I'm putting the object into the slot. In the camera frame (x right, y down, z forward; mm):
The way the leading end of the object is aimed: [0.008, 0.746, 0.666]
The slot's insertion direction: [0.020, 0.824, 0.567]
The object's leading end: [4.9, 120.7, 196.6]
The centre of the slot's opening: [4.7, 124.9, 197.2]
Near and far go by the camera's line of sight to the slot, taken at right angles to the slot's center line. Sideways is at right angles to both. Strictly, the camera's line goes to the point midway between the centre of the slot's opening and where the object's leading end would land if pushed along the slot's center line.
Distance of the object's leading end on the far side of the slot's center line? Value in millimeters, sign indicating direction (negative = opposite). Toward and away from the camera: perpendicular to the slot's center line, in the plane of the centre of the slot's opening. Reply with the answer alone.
2
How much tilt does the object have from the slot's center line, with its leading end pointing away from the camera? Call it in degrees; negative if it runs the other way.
7.2
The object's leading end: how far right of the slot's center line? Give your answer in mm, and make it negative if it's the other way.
0
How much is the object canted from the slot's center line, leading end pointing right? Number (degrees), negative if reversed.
-0.7
